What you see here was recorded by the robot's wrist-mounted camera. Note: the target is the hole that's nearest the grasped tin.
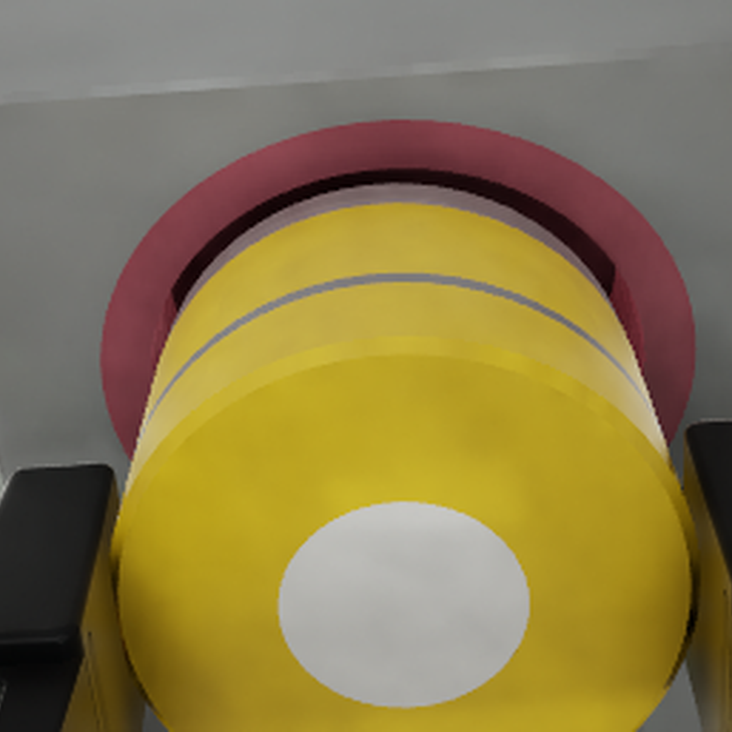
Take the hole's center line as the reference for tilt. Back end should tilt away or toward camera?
away
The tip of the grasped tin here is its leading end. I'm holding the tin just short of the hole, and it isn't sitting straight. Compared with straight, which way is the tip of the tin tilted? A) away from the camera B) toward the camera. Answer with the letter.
A
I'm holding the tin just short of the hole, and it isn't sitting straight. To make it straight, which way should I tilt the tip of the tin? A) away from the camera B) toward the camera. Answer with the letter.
B
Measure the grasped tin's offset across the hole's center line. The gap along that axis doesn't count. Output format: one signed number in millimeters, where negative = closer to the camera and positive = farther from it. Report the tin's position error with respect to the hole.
-4
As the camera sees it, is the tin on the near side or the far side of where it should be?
the near side
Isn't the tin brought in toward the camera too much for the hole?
Yes
